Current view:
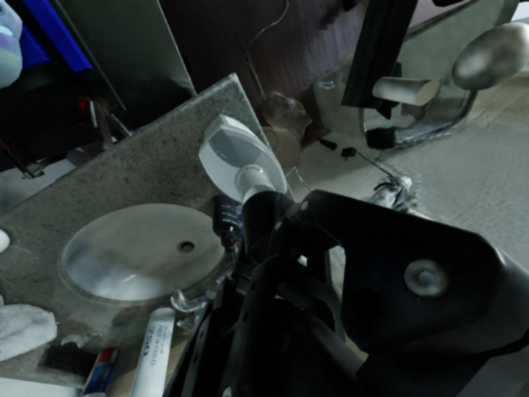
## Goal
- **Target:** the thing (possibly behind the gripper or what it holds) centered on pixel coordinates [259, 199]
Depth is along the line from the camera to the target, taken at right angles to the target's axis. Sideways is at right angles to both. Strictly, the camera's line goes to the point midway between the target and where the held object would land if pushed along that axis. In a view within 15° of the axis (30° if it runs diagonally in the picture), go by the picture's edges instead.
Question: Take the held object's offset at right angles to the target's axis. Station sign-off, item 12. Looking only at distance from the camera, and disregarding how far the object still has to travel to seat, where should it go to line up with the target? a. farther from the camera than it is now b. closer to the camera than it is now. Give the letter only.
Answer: a

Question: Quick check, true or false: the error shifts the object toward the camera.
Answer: True

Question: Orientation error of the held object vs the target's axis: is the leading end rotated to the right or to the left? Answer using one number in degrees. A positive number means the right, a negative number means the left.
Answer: +6.5

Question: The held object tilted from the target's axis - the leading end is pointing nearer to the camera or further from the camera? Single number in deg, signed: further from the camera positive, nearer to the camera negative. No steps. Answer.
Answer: -2.9

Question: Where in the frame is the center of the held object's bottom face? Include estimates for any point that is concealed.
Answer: (266, 211)

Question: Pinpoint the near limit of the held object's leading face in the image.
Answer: (257, 192)

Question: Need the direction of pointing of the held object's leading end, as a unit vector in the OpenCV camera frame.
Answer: [-0.17, -0.57, 0.80]

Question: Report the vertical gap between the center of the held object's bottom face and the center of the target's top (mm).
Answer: 31.3 mm

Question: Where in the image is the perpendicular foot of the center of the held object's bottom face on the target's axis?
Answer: (268, 217)

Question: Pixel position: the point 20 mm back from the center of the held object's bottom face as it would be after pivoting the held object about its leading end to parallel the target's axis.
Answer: (273, 226)

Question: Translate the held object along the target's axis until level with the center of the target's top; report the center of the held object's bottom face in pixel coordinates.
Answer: (257, 193)
